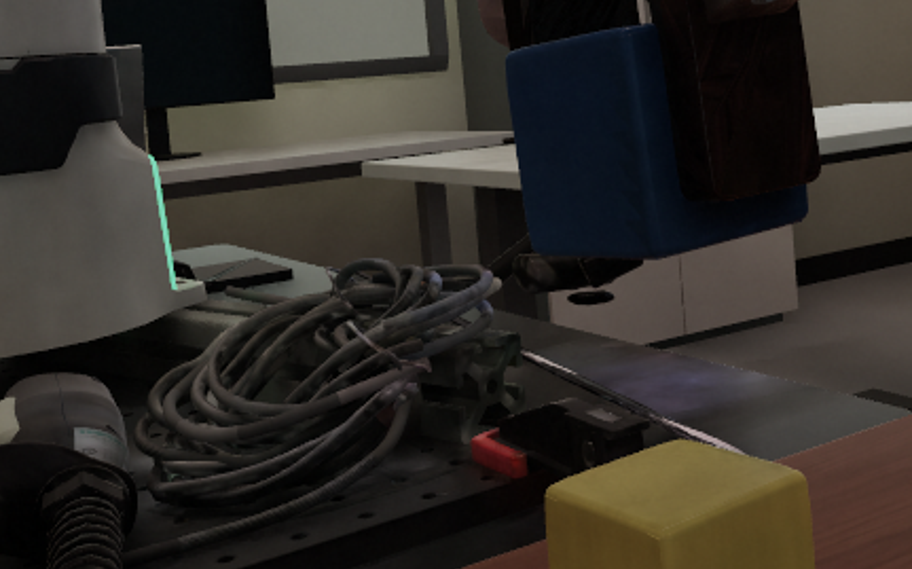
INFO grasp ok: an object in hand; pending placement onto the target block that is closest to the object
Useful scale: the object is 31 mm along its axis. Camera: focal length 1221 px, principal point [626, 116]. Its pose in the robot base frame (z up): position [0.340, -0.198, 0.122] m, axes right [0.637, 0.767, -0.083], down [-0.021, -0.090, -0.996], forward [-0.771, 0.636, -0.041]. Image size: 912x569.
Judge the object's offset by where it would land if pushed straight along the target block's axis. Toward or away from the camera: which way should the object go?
Away from the camera

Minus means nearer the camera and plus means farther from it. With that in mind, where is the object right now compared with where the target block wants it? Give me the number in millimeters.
-1.8 mm

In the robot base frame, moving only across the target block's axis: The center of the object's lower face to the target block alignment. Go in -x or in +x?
-x

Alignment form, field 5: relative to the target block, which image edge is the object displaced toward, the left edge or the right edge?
Right edge

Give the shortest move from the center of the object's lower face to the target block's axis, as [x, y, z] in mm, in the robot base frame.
[-2.9, -0.6, 0.0]

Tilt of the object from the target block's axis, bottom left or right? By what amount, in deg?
Right, 4 degrees

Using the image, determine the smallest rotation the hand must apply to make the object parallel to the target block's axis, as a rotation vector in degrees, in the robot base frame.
[-2, 3, 0]

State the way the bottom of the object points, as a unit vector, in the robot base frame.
[0.05, 0.04, -1.00]
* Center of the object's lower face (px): [669, 238]
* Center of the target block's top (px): [673, 476]
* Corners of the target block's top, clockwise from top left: [537, 483], [680, 433], [813, 469], [665, 529]
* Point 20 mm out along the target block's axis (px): [662, 344]
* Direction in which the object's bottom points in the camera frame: [0.15, 0.99, 0.02]
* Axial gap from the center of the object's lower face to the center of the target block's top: 0.0358 m
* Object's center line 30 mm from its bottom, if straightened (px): [653, 34]
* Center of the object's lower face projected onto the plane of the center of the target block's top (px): [689, 479]
